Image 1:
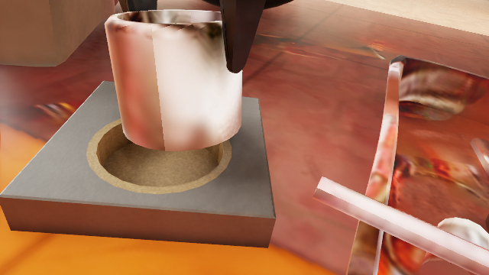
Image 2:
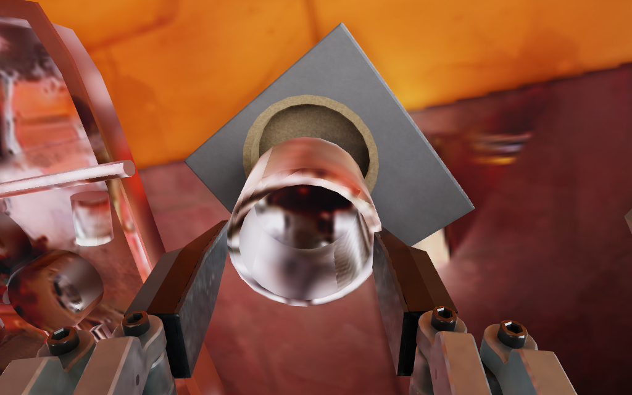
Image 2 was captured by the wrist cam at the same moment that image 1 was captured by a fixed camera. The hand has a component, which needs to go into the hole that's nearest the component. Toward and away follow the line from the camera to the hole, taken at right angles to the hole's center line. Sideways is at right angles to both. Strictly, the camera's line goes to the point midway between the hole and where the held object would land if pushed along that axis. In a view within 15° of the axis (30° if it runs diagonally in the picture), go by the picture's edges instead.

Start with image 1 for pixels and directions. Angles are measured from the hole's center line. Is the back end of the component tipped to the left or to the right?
left
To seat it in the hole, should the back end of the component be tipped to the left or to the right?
right
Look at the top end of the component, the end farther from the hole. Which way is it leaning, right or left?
Left
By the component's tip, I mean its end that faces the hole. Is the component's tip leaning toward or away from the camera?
It's leaning toward the camera.
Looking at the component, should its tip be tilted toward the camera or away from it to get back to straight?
away
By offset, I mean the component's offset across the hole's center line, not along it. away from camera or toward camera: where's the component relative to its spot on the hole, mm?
away from camera, 8 mm
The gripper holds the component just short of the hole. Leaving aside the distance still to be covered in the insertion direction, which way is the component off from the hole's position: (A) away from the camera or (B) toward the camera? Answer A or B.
A
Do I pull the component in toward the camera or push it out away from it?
Pull it in toward the camera, 8 mm.
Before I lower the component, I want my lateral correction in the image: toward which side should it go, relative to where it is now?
The left.
